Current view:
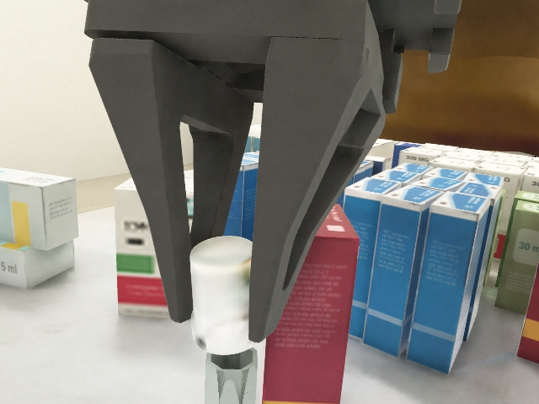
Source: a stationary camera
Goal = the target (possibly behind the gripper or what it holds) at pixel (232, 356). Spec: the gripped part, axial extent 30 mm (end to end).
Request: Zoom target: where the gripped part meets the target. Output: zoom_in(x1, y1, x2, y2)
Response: zoom_in(70, 144, 330, 404)
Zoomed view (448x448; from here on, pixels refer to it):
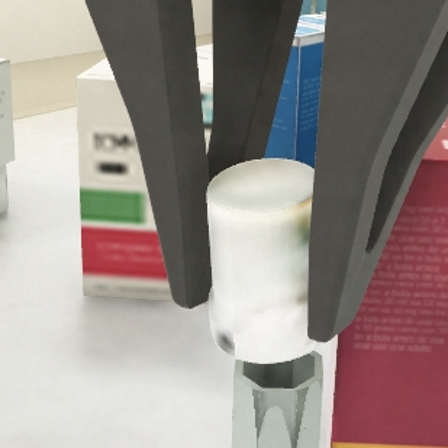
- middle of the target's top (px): [279, 365]
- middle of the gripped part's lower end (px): [275, 324]
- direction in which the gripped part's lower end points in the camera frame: [0.02, 0.90, 0.44]
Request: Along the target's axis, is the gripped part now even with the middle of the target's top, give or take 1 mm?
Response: no
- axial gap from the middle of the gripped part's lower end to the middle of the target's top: 10.3 mm
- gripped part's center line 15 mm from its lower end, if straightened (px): [278, 247]
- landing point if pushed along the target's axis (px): [272, 373]
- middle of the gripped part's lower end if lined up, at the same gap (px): [281, 316]
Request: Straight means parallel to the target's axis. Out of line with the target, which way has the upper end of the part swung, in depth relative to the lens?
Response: Toward the lens
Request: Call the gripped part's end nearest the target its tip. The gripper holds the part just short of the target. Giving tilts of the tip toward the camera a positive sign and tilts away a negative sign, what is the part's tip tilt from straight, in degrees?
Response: -10°
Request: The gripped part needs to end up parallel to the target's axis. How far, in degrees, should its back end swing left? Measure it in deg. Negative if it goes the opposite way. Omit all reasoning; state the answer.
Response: -5
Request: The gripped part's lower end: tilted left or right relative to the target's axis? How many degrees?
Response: 5 deg right
